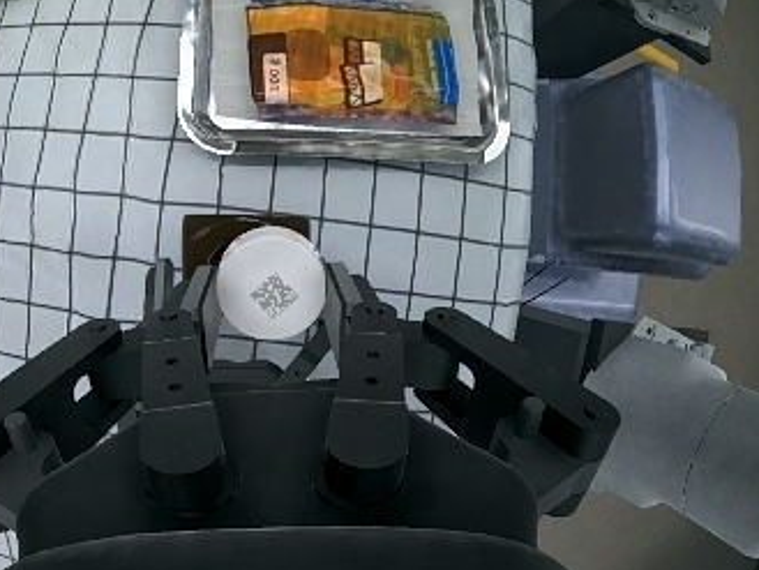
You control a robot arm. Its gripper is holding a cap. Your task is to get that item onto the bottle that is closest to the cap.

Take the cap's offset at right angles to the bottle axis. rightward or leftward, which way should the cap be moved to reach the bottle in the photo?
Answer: leftward

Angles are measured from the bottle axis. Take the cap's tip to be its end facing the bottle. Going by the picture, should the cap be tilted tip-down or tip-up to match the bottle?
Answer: tip-down

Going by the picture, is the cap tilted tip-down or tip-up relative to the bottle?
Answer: tip-up
